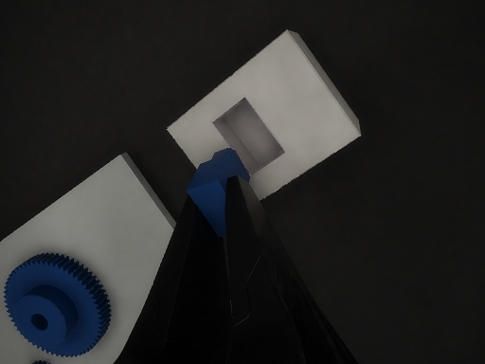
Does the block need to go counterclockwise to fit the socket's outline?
Yes

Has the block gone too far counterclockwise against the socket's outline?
No

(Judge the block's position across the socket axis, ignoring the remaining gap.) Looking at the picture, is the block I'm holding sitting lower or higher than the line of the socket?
lower

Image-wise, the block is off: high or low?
Low

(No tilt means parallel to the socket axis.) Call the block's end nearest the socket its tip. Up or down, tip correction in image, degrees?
Down 17°

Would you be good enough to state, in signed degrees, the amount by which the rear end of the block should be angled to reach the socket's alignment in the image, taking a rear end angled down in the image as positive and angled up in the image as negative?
-17°

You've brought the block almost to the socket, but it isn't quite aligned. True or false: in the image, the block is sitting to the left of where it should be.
True

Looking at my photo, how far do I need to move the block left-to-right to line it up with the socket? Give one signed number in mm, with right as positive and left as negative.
+4.7 mm

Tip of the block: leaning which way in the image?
Left
